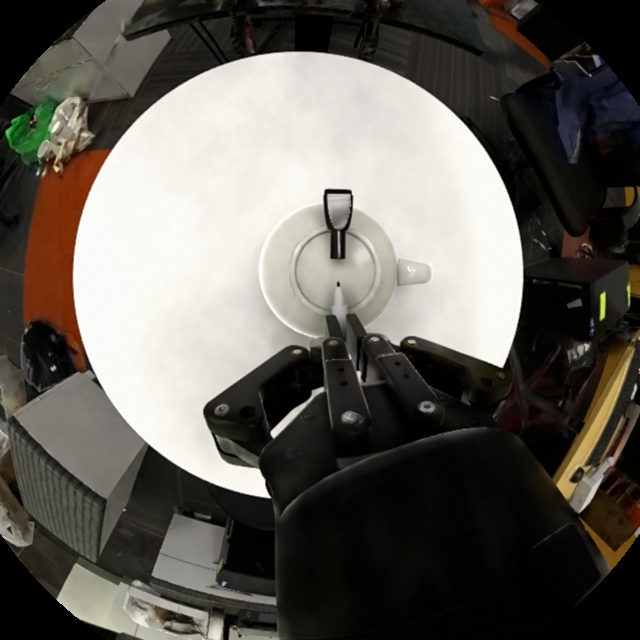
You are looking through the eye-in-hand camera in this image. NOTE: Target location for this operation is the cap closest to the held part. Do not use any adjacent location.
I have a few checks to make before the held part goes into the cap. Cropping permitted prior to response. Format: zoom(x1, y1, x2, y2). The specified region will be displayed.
zoom(300, 230, 400, 330)
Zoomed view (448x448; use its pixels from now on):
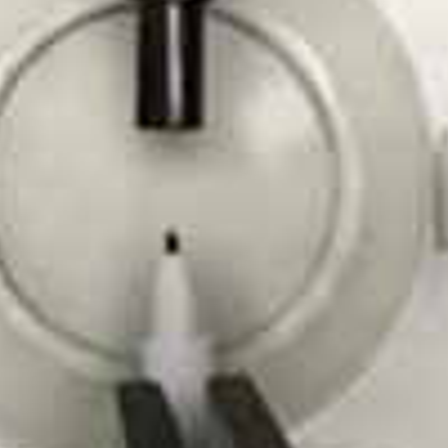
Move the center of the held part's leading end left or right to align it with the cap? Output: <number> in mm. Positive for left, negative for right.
0
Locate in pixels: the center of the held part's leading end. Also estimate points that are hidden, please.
(170,226)
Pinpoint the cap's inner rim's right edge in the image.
(195,131)
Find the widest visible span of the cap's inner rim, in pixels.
51 px
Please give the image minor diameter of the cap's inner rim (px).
2 px
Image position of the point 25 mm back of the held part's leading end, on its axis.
(179,398)
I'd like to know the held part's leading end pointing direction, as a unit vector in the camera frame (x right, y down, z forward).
[-0.06, -0.99, -0.14]
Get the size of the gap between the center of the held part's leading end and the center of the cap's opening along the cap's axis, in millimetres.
14 mm
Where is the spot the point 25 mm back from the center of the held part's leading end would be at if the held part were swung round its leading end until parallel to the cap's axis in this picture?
(168,397)
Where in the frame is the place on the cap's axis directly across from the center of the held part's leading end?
(168,225)
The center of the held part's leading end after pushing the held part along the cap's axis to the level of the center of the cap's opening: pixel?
(171,130)
